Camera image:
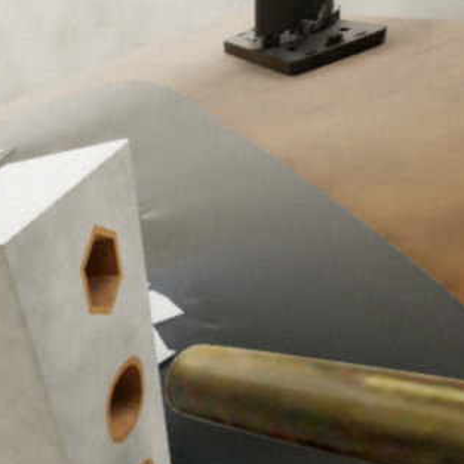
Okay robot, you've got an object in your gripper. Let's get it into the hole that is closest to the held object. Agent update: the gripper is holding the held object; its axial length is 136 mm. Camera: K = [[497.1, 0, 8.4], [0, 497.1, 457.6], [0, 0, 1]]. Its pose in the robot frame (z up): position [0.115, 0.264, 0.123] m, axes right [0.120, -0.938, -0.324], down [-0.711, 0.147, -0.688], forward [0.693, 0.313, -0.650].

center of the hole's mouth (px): [126, 400]
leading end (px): [176, 376]
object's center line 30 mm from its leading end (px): [382, 417]
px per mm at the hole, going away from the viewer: 2.2
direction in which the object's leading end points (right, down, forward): [-0.71, -0.29, 0.64]
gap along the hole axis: 8.9 mm
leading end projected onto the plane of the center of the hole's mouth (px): [128, 372]
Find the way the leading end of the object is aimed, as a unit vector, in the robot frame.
[0.57, 0.82, 0.01]
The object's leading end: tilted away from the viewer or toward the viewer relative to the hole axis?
away
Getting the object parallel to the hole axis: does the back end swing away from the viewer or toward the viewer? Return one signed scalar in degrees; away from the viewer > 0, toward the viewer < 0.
6.6
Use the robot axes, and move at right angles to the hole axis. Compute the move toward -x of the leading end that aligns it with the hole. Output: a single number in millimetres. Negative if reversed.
2.5
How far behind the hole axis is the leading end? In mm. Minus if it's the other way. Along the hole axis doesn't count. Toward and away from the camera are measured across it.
-0.7
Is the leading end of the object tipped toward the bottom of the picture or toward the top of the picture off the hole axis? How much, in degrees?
up, 6.6 degrees
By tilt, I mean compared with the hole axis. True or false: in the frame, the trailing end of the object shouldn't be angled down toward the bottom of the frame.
True
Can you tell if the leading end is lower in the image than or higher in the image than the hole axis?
higher
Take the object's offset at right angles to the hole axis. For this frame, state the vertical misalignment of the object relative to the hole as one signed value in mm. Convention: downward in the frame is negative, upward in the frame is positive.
+5.0 mm
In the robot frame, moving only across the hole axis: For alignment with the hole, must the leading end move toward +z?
no
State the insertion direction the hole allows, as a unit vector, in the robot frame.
[0.42, 0.91, 0.00]
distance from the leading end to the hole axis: 5.0 mm
